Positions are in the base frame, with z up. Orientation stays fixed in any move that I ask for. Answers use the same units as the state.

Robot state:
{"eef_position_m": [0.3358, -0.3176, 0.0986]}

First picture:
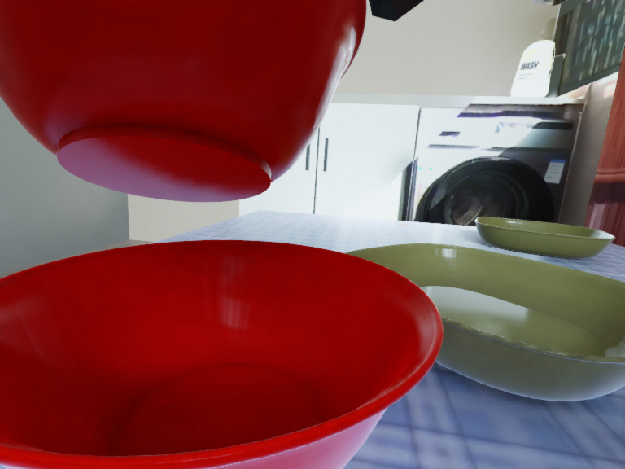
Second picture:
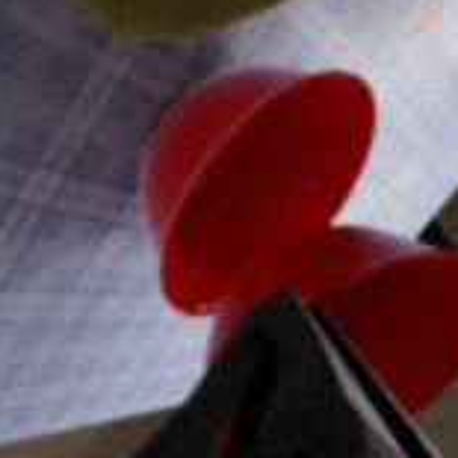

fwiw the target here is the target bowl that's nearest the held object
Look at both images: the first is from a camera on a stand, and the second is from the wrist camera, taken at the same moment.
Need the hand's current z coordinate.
0.0986 m
